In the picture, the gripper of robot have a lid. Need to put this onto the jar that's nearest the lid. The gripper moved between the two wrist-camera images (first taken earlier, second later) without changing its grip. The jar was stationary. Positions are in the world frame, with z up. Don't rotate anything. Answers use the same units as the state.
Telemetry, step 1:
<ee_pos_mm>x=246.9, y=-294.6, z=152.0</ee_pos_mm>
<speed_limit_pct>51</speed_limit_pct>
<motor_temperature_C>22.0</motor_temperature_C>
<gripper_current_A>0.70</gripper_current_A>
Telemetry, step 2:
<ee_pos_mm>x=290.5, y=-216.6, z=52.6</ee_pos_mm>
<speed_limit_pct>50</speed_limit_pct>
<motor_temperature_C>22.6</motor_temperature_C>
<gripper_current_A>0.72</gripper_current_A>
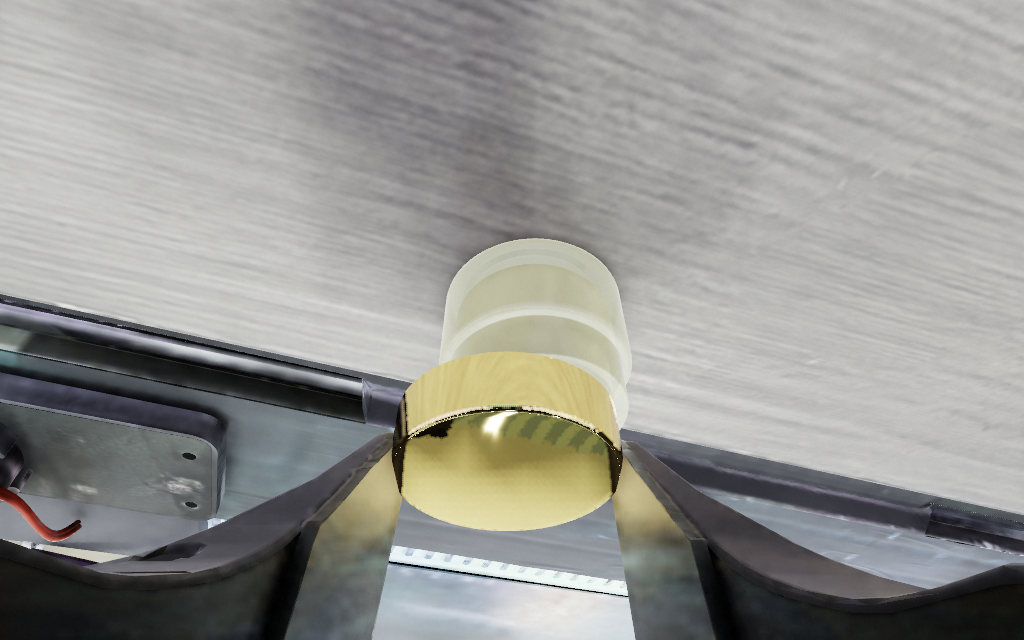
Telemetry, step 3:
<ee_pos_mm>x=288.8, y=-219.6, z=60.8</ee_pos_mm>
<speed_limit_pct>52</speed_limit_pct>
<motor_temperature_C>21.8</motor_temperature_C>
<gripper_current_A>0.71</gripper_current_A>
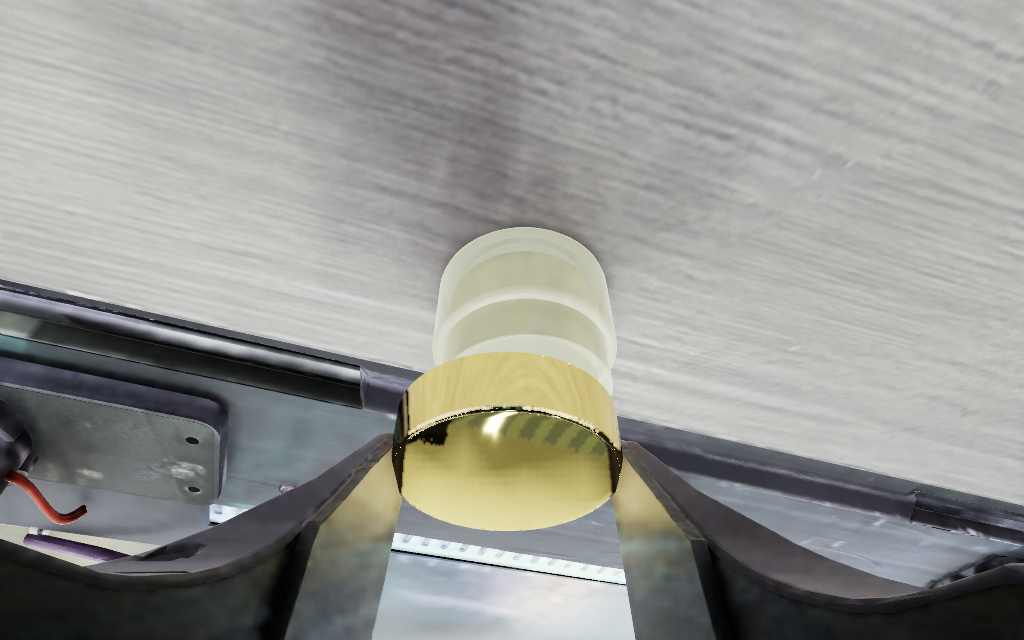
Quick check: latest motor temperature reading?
21.8 C
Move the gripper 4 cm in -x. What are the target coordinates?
x=248.8, y=-219.6, z=60.8
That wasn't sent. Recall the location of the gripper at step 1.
x=246.9, y=-294.6, z=152.0
